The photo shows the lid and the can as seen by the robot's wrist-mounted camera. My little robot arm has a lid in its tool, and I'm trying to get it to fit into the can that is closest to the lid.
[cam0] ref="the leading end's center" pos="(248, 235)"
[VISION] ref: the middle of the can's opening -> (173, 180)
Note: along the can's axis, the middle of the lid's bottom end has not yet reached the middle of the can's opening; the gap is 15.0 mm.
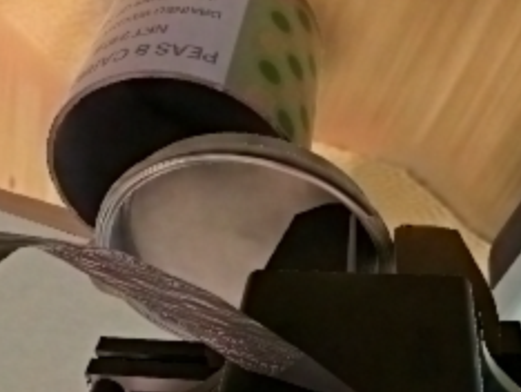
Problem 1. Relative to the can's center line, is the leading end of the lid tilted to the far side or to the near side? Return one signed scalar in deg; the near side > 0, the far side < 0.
-1

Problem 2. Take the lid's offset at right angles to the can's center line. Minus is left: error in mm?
19.5 mm

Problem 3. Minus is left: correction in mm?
-19.5 mm
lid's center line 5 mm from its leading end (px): (245, 252)
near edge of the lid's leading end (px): (277, 137)
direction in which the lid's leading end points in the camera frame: [-0.02, -0.70, 0.71]
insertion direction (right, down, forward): [-0.02, -0.71, 0.70]
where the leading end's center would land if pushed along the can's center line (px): (256, 188)
